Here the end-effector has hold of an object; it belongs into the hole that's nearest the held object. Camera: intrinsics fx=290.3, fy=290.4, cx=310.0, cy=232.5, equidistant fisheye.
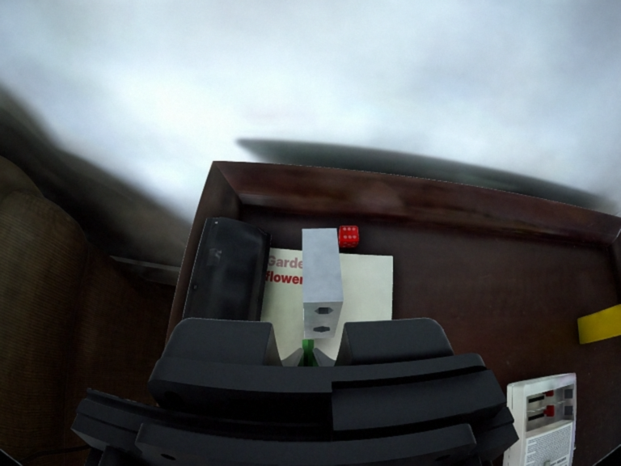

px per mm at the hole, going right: 1.7
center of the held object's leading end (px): (308, 339)

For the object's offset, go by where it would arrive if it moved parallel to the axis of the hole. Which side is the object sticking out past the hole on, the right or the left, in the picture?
left

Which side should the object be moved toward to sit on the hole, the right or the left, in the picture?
right
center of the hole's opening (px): (321, 329)

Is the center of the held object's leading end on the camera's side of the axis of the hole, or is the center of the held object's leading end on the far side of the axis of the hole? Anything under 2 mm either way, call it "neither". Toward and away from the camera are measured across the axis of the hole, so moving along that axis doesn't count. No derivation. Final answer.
neither

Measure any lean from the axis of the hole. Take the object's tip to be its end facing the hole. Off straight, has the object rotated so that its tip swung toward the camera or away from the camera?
Toward the camera
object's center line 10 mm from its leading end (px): (308, 356)
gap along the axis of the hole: 7 mm
